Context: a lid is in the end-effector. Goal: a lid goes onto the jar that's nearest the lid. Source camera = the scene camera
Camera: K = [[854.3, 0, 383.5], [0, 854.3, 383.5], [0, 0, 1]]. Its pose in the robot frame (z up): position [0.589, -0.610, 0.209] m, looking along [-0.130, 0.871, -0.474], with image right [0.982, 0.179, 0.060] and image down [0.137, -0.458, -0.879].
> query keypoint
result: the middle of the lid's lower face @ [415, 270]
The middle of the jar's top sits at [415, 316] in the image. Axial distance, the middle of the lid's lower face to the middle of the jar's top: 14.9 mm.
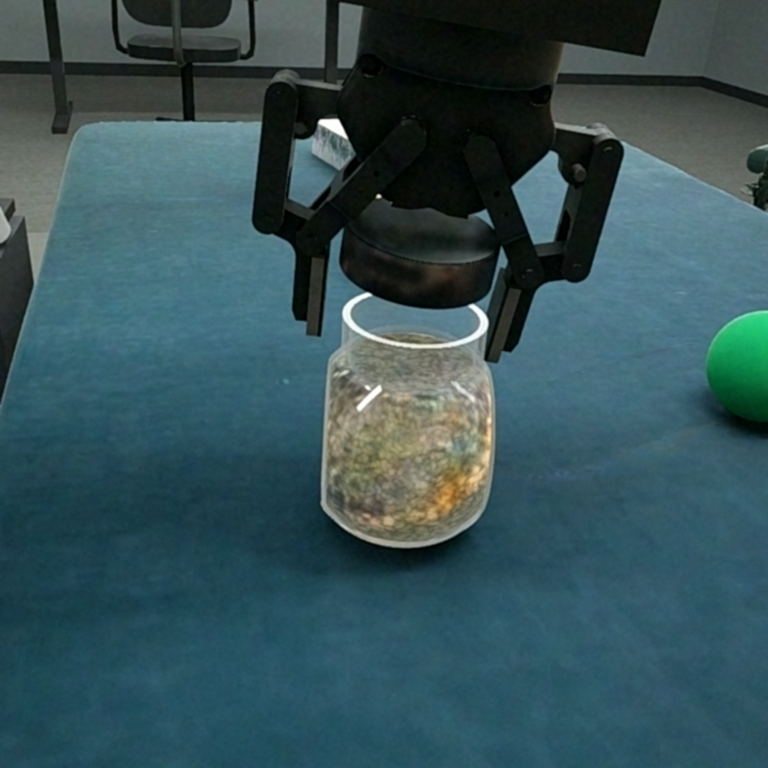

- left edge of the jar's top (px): [342, 310]
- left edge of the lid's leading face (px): [338, 257]
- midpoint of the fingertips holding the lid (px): [400, 345]
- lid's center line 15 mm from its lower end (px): [421, 238]
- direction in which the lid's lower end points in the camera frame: [-0.15, 0.81, 0.56]
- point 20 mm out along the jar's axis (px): [419, 271]
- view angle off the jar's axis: 66.4°
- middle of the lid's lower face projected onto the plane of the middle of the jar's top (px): [412, 303]
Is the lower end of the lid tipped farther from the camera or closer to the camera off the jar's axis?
farther
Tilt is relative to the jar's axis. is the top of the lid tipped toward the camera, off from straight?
yes
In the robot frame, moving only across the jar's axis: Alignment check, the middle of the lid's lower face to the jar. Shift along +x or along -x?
+x
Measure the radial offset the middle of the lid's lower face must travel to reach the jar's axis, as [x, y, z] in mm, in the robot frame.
[3.0, -13.5, 0.0]
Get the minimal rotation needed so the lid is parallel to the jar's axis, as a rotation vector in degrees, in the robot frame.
[-5, -6, 0]
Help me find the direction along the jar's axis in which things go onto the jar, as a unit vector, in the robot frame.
[0.00, 0.00, -1.00]
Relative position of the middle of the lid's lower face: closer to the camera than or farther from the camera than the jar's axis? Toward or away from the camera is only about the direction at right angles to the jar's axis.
farther
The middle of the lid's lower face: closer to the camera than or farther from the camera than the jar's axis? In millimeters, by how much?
farther, 14 mm
